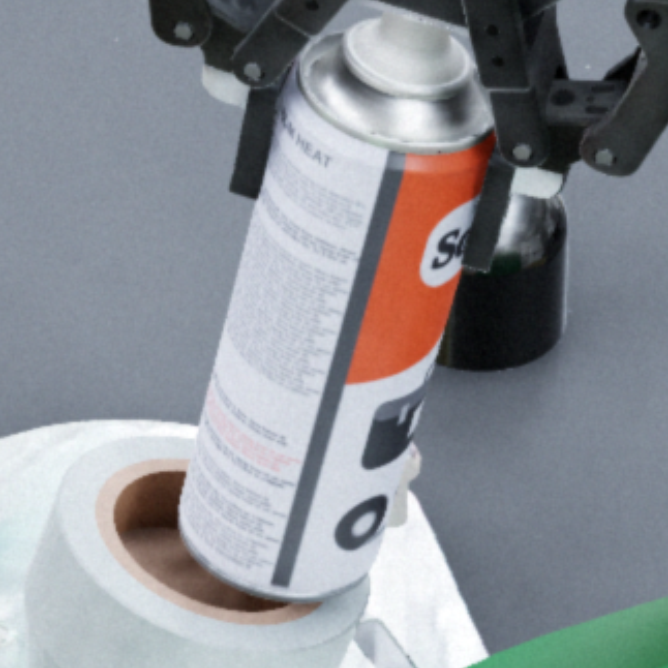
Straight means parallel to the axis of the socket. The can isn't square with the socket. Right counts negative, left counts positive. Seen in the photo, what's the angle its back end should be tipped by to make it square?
-6°
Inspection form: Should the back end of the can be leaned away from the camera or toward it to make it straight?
The back end should be leaned 3° away from the camera.
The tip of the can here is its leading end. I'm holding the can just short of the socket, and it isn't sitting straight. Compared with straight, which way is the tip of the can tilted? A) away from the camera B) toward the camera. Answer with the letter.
A
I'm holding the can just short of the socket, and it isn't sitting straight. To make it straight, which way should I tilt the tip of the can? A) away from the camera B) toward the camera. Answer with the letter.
B
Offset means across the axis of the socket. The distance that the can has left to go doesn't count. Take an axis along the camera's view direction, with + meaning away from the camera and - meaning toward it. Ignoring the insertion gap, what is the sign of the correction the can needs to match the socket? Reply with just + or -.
-
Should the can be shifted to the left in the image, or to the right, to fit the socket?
It should be shifted to the left.
